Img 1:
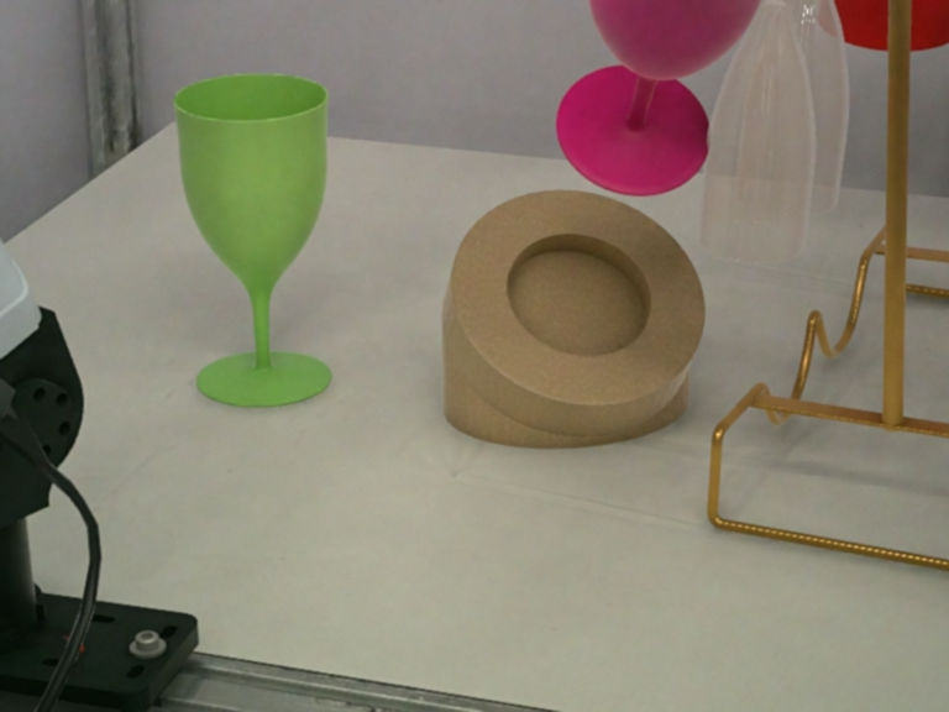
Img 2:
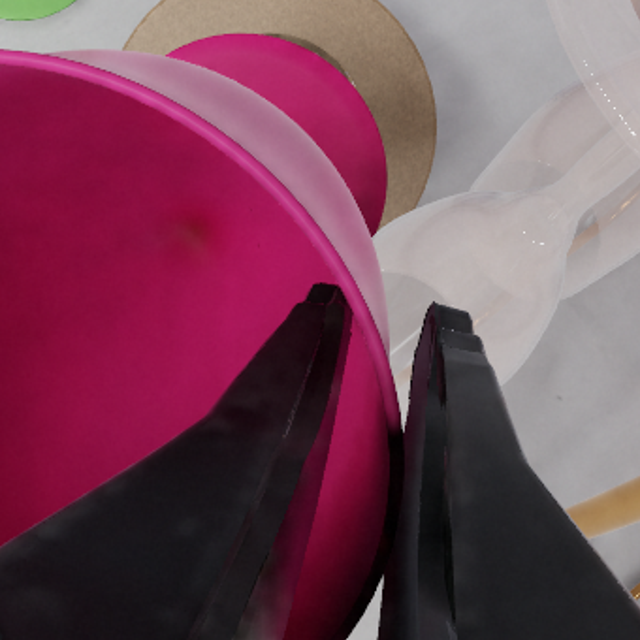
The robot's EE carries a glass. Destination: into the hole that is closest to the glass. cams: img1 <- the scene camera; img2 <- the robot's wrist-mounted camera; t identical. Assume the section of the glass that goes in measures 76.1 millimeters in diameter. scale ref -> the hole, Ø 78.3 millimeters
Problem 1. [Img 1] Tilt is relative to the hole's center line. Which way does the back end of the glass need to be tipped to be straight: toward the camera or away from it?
The back end needs to be tipped away from the camera.
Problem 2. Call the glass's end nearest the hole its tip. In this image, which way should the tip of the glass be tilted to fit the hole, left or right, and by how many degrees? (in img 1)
Left, 3 degrees
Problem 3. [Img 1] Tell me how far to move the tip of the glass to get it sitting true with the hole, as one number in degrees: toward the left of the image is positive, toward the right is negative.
3°
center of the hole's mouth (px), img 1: (579, 294)
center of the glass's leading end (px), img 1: (633, 130)
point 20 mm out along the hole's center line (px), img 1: (586, 272)
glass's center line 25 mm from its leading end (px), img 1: (640, 101)
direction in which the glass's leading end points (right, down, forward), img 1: [-0.10, 0.48, 0.87]
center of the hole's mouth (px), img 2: (268, 129)
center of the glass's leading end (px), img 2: (242, 177)
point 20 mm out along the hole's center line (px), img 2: (267, 134)
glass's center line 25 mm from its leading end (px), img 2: (226, 195)
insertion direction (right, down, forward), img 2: [0.04, -0.15, 0.99]
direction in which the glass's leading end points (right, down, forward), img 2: [0.14, -0.18, 0.97]
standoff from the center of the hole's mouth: 142 mm
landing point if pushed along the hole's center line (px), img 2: (264, 127)
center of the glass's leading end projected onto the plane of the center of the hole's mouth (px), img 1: (575, 294)
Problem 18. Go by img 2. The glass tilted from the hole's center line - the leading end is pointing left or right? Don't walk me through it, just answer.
right
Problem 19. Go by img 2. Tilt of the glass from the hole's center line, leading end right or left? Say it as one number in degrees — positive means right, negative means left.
+6
